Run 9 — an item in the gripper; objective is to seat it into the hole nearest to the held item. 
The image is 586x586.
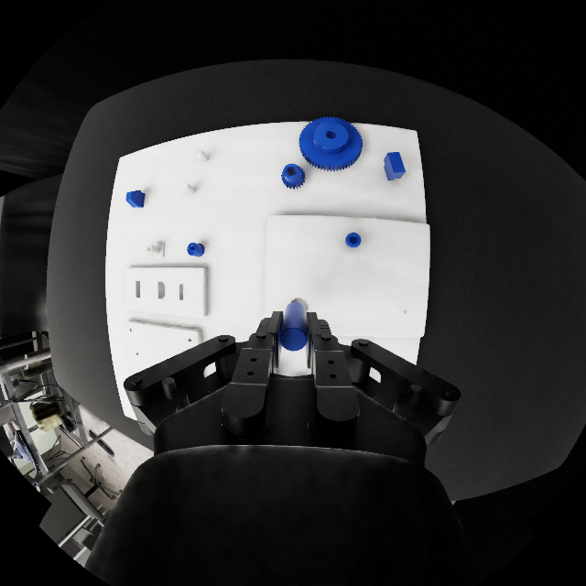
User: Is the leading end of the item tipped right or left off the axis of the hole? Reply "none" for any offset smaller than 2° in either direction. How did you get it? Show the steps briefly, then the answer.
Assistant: Leading end at [295, 311]
30 mm back along its center line: [294, 327]
If it were straight, that would be at [290, 318]
The difference has a component of 3.9 px right
At about 1.5 px/mm, that's 3.9 / 1.5 = 2.6 mm
Its tail end leans asin(2.6 / 30) = 5° that way, so its leading end points left
So: Left
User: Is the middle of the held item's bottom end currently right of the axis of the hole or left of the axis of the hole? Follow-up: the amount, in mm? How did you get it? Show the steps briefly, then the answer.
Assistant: Leading end at [295, 311], hole at [298, 307]
Gap along the axis ≈ 22.3 mm
Pushed straight in, it lands at [298, 307]
Its miss has a component of 0.6 px left
Scale that way ≈ 1.13 px/mm
Offset = 0.6 / 1.13 = 0.5 mm
So: 0.5 mm left
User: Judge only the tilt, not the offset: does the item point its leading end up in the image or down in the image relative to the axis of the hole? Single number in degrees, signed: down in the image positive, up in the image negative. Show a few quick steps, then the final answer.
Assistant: Leading end at [295, 311]
30 mm back along its center line: [294, 327]
If it were straight, that would be at [290, 318]
The difference has a component of 8.7 px down in the image
At about 1.47 px/mm, that's 8.7 / 1.47 = 5.9 mm
Its tail end leans asin(5.9 / 30) = 11° that way, so its leading end points up in the image
So: -11
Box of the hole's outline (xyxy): [289, 297, 308, 316]
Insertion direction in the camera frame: [0.12, -0.08, 0.99]
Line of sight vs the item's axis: 20°
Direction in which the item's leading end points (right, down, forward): [0.03, -0.27, 0.96]
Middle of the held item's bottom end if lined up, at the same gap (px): [296, 311]
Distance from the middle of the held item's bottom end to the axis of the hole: 0.6 mm
